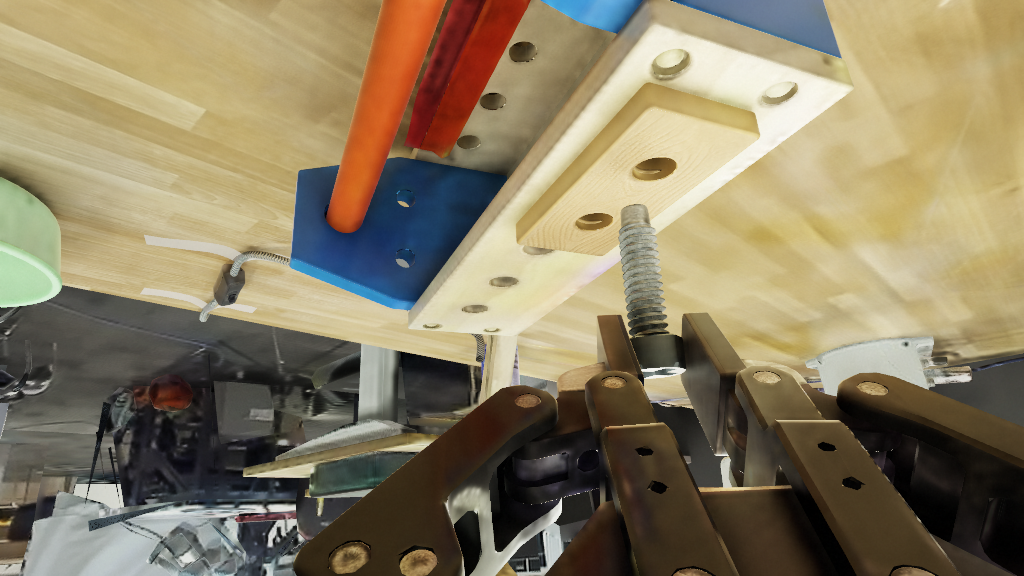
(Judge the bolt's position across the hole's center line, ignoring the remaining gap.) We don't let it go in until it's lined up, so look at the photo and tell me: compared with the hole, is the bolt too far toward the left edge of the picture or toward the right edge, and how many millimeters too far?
Toward the left edge, 8.0 mm

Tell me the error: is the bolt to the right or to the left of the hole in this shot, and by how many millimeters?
To the left, 8.0 millimeters

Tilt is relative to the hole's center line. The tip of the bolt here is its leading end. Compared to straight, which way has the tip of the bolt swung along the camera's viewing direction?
Toward the camera
